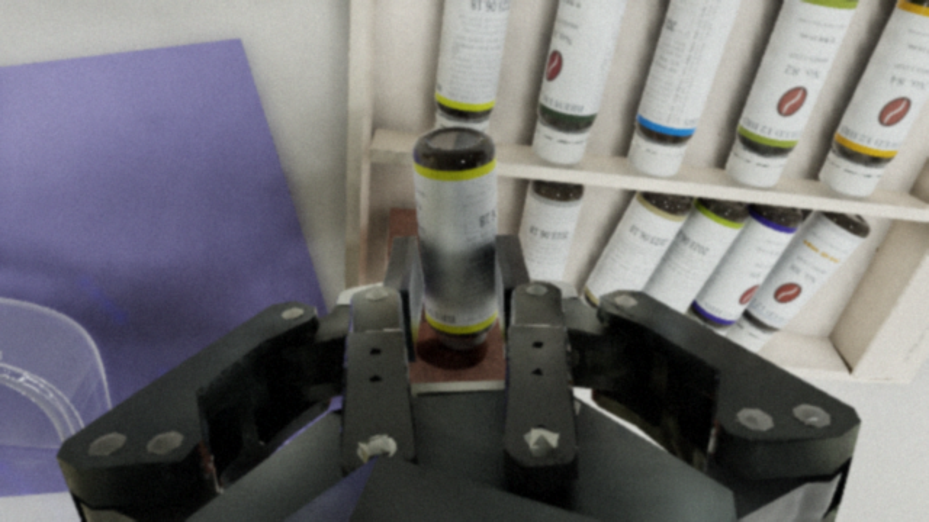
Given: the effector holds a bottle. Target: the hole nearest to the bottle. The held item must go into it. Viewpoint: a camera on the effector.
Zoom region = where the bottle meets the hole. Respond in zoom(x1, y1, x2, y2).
zoom(260, 70, 670, 480)
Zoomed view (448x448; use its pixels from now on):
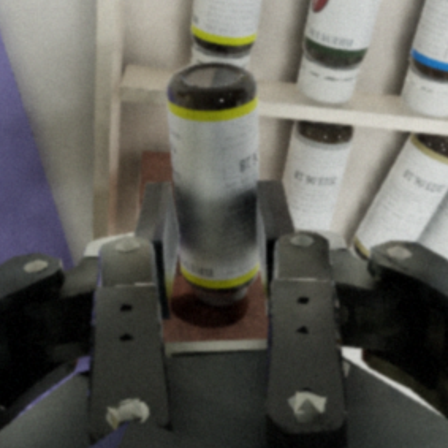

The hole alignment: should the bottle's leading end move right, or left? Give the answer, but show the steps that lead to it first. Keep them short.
Leading end at (221, 288), hole at (207, 298)
Gap along the axis ≈ 6.0 mm
Pushed straight in, it lands at (218, 303)
Its miss has a component of 11.8 px right
Scale that way ≈ 3.21 px/mm
Offset = 11.8 / 3.21 = 3.7 mm
=> Left

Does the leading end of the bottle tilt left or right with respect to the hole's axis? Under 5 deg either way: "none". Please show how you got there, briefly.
Leading end at (221, 288)
50 mm back along its center line: (214, 142)
If it were straight, that would be at (246, 145)
The difference has a component of 32.5 px left
At about 3.74 px/mm, that's 32.5 / 3.74 = 8.7 mm
Its rear end leans asin(8.7 / 50) = 10° that way, so its leading end points right
=> Right
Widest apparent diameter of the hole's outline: 84 px
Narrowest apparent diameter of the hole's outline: 55 px
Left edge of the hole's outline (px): (165, 291)
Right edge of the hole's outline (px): (248, 305)
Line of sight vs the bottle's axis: 51 deg
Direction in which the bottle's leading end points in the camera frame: [0.03, 0.85, 0.53]
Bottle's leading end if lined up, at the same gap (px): (209, 283)
